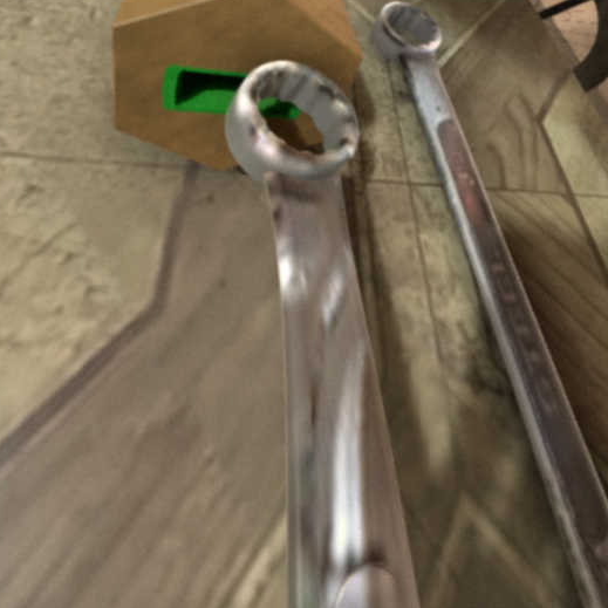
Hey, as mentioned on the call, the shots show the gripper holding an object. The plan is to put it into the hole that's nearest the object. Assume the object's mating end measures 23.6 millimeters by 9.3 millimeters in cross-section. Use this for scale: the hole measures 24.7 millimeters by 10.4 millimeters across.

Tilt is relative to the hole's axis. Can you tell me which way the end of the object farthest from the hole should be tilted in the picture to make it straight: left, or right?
Right
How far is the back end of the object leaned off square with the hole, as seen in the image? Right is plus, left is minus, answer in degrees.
-1.5°
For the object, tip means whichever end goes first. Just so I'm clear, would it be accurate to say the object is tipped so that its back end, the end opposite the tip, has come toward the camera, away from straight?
No
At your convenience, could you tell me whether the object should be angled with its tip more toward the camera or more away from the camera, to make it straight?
Away
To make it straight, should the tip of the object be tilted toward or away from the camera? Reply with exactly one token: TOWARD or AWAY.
AWAY
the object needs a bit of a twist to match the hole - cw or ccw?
ccw
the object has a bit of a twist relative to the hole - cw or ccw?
cw
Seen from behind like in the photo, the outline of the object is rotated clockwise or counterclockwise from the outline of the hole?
clockwise
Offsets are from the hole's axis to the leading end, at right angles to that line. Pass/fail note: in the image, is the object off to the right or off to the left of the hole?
Off to the right
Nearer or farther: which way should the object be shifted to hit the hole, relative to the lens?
Farther
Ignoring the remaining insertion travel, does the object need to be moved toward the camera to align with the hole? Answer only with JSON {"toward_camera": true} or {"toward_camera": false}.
{"toward_camera": false}
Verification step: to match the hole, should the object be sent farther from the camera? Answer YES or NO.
YES
